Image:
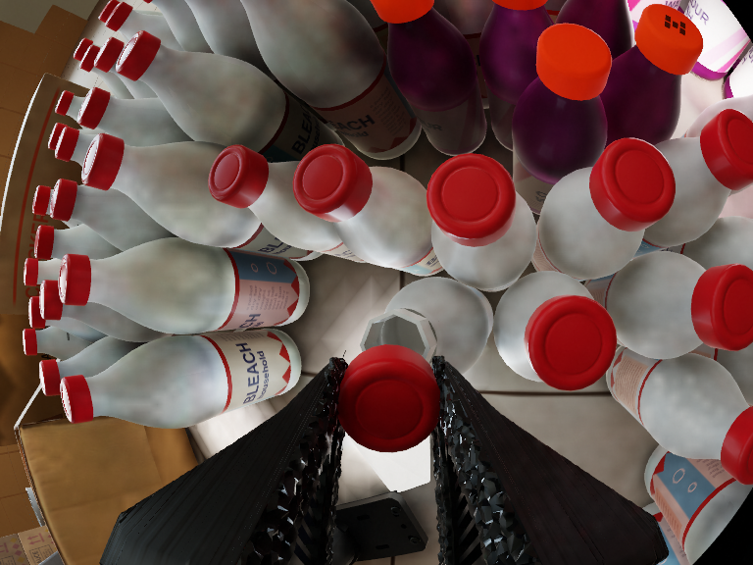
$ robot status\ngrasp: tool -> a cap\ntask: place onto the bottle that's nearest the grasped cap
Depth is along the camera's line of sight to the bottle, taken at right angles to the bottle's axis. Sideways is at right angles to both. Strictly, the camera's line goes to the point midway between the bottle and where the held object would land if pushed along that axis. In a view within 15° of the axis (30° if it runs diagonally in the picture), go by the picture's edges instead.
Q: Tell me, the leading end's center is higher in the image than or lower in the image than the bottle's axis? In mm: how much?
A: 11.3 mm lower
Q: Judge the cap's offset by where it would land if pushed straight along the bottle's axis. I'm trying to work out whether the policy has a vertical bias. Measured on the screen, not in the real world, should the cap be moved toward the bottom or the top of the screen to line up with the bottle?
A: Top
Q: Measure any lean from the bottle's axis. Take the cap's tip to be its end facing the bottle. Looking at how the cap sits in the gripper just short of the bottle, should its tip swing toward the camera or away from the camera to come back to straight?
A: Its tip should swing 13° toward the camera.
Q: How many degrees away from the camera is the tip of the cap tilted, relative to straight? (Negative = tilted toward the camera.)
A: 13°
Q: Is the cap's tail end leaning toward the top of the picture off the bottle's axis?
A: No
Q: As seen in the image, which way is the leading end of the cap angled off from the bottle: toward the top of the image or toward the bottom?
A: top
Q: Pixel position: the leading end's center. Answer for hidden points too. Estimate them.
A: (389,390)
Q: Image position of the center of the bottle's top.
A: (393,346)
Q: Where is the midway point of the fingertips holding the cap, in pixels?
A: (389,374)
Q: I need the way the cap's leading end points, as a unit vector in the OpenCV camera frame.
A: [0.04, -0.06, 1.00]
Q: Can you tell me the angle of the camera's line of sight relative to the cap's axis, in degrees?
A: 23
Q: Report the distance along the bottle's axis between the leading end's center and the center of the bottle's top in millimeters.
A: 8.5 mm
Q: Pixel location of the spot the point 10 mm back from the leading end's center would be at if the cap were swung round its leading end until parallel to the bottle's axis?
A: (376,399)
